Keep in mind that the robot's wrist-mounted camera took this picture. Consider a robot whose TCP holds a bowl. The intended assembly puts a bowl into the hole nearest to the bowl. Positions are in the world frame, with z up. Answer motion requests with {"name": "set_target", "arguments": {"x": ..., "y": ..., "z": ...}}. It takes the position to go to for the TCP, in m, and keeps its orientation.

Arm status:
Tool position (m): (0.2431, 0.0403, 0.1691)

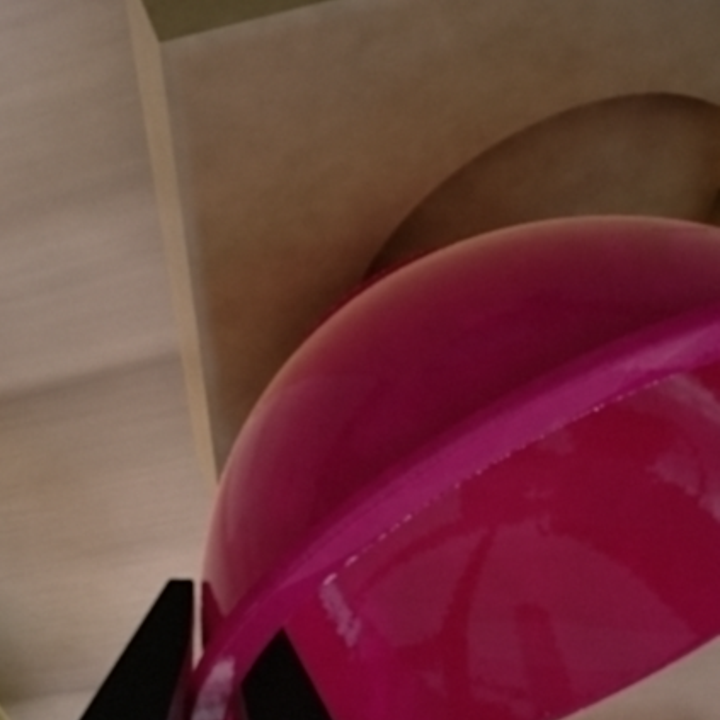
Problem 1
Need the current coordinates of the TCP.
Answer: (0.2431, 0.0403, 0.1691)
